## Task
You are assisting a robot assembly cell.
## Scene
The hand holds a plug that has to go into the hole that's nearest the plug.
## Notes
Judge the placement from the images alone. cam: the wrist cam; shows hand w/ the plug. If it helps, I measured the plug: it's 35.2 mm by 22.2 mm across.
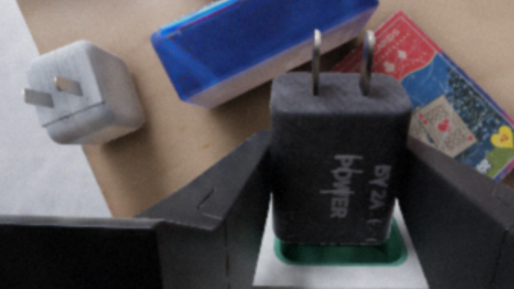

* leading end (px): [328, 216]
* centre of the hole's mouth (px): [337, 233]
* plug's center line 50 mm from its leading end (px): [340, 74]
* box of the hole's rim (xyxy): [279, 208, 401, 263]
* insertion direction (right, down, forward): [0.01, 0.95, 0.31]
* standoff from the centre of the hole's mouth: 5.3 mm
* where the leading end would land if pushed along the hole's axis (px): [328, 230]
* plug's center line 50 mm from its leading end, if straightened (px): [333, 64]
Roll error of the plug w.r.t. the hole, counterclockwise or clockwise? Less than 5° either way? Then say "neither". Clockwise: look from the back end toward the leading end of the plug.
neither
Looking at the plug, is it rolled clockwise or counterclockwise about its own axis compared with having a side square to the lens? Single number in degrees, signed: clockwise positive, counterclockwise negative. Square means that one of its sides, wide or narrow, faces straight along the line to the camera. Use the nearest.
-9
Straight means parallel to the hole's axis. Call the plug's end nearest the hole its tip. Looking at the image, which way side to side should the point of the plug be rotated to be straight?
Right
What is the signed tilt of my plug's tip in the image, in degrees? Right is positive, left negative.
-2°
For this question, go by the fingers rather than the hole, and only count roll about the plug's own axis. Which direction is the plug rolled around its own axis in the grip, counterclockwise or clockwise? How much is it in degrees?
counterclockwise, 1°
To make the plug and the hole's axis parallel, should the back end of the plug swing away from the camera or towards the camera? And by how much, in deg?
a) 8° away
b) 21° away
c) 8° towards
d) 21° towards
a
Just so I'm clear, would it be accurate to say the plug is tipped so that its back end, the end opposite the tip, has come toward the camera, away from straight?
Yes
